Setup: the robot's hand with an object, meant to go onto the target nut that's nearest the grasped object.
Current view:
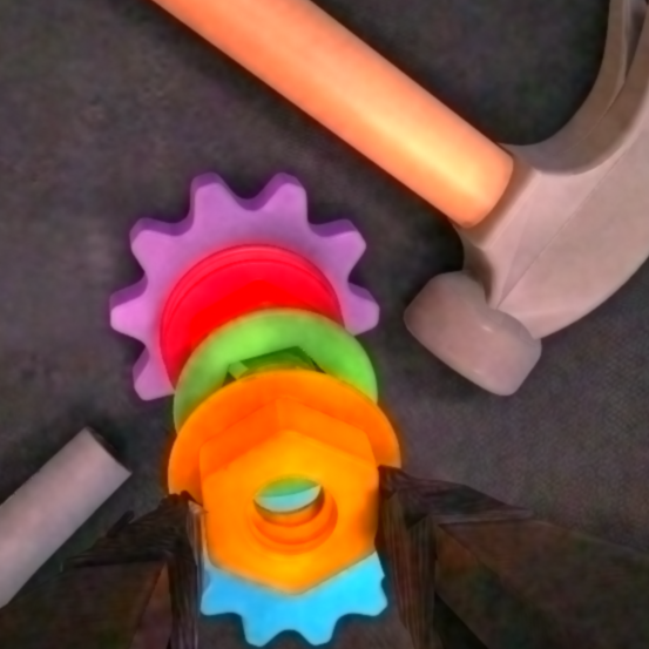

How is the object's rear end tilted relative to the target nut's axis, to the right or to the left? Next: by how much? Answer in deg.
Left, 4°
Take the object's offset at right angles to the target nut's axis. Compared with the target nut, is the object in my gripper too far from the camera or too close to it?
It's too close to the camera.
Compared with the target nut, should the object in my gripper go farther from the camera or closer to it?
It should go farther from the camera.
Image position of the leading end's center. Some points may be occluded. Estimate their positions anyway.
(284, 473)
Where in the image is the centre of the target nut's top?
(277, 409)
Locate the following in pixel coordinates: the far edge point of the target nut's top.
(306, 493)
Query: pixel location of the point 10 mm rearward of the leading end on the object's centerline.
(290, 508)
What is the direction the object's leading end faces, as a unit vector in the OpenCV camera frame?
[-0.04, -0.52, 0.86]
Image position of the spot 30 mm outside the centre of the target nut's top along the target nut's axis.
(309, 498)
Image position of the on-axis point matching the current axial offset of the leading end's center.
(300, 472)
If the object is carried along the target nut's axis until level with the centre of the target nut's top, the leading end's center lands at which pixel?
(262, 409)
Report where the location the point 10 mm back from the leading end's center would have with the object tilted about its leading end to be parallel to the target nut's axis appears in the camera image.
(295, 507)
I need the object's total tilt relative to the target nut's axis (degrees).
4°
